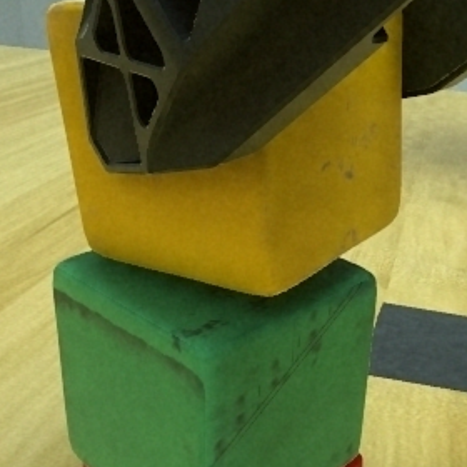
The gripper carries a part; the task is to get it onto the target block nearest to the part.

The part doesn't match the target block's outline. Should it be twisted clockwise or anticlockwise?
clockwise
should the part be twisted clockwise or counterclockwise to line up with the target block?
clockwise
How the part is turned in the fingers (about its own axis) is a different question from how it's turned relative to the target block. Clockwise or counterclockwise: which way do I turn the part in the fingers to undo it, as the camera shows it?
clockwise
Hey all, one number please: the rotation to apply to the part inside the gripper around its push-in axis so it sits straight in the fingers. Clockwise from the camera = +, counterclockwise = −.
5°
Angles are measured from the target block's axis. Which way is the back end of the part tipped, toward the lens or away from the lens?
Away from the lens
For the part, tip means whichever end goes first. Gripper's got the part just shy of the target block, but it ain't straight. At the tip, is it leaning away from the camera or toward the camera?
Toward
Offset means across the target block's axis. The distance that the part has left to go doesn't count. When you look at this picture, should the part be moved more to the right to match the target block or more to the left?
left
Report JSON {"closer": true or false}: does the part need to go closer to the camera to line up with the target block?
{"closer": true}
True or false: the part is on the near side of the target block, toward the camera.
False
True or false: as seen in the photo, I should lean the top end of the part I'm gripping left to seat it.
False
